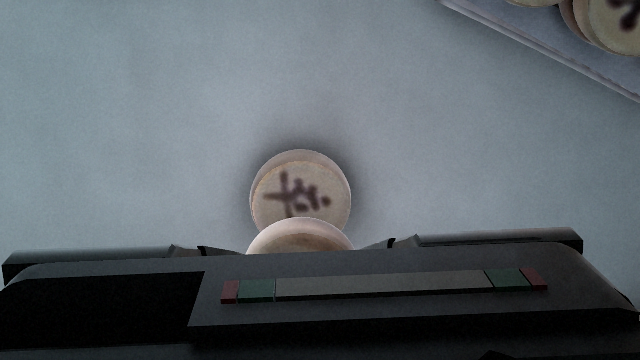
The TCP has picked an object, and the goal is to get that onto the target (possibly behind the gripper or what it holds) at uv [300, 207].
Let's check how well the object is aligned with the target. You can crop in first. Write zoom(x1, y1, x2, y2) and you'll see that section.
zoom(130, 80, 410, 360)
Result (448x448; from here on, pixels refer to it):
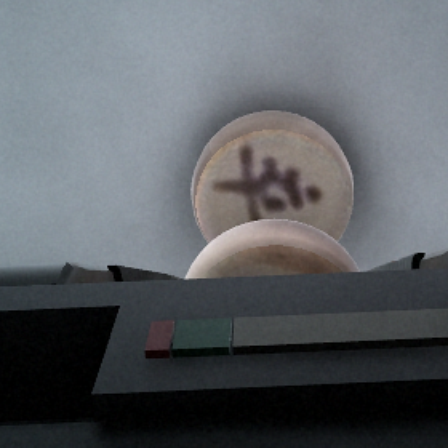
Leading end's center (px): x=273, y=300
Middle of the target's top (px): x=273, y=204
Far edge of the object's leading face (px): x=277, y=381
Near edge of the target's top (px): x=270, y=128
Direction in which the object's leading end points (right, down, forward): [-0.03, -0.33, 0.94]
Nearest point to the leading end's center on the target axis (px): x=276, y=275
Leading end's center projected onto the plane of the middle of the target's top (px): x=271, y=226
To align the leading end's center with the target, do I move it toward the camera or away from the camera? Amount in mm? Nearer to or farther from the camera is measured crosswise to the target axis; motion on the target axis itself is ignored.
Toward, 3.9 mm
